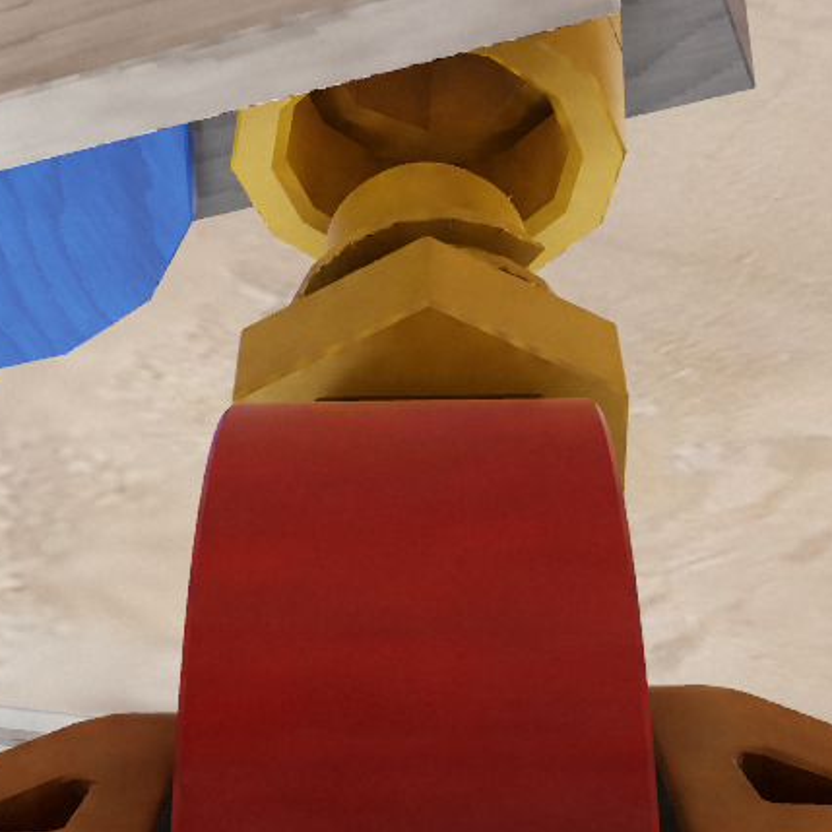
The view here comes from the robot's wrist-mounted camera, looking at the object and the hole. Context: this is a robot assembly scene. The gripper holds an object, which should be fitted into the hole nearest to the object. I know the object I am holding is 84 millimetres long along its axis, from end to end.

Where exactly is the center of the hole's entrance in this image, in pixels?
(425, 162)

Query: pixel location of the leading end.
(426, 236)

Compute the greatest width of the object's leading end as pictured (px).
193

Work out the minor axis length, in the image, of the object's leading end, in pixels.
162

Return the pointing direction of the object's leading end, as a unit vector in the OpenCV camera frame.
[0.01, -0.51, 0.86]

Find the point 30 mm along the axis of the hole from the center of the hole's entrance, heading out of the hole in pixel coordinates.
(405, 488)

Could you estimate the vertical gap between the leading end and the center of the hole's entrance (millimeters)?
4

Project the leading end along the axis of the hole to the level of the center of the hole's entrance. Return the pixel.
(428, 197)

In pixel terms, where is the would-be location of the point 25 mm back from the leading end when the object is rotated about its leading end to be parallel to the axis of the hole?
(409, 512)

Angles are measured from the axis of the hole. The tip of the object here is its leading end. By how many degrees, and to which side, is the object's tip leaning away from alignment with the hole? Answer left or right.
2 degrees, left

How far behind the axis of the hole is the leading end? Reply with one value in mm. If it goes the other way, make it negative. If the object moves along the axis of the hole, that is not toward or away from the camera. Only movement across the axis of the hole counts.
4

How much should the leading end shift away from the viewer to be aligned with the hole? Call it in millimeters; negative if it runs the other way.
-4

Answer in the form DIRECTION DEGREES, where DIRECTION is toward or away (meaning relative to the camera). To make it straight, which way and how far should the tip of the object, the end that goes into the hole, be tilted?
toward 14

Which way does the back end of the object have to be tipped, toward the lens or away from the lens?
Away from the lens
